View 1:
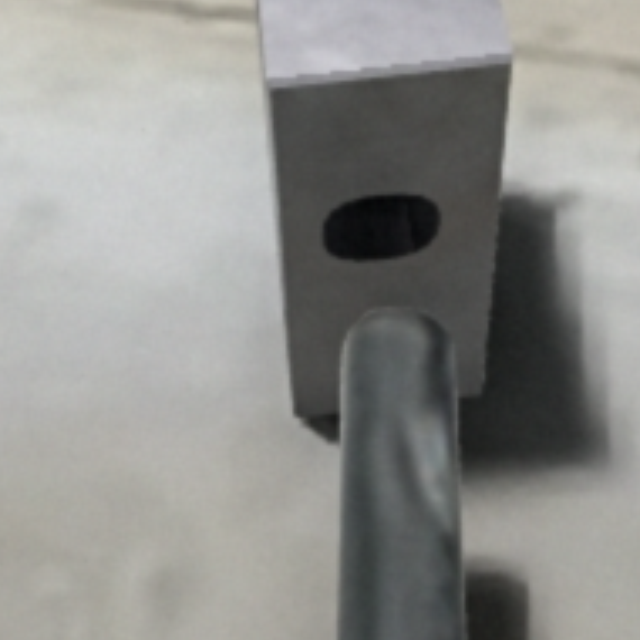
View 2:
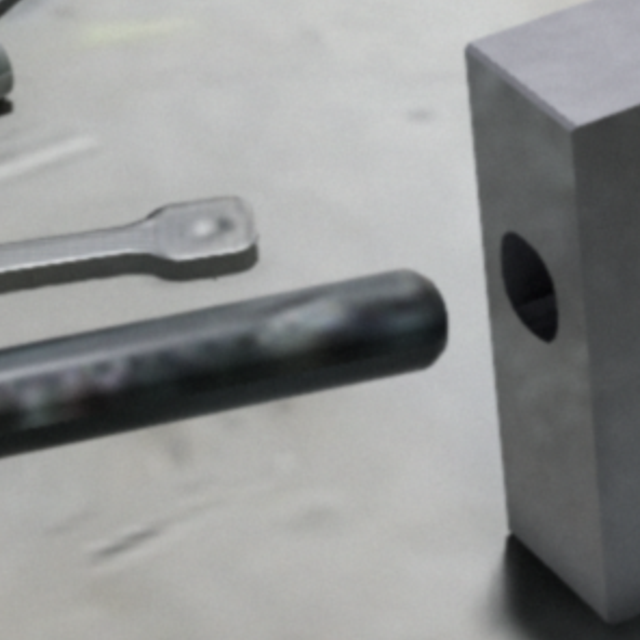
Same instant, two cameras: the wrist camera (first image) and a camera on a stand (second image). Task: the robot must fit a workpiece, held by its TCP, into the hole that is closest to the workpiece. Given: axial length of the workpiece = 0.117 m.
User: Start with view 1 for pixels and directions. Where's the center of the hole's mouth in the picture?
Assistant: [381, 228]
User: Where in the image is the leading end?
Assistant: [398, 327]
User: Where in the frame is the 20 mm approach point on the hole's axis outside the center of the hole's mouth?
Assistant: [417, 461]
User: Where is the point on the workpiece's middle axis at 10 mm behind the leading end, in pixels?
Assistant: [398, 445]
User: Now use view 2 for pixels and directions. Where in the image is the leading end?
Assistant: [437, 314]
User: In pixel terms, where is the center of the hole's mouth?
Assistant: [528, 287]
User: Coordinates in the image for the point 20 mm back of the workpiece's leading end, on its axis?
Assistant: [226, 357]
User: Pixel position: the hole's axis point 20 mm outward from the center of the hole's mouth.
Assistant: [335, 360]
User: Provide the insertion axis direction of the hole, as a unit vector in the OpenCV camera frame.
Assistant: [0.86, -0.33, 0.40]
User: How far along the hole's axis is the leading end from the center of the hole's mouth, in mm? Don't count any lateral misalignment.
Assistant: 9.5 mm
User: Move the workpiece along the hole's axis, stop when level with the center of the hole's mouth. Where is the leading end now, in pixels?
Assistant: [528, 279]
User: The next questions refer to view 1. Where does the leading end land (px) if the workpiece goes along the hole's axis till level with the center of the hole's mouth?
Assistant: [381, 223]
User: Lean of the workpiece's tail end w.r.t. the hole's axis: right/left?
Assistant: left
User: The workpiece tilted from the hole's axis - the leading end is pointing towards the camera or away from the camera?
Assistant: away
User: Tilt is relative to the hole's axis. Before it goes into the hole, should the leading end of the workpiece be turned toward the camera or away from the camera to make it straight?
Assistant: toward
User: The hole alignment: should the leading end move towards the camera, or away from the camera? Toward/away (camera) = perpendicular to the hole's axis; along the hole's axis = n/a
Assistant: away
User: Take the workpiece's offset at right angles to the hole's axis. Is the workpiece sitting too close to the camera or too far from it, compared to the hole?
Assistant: Too close
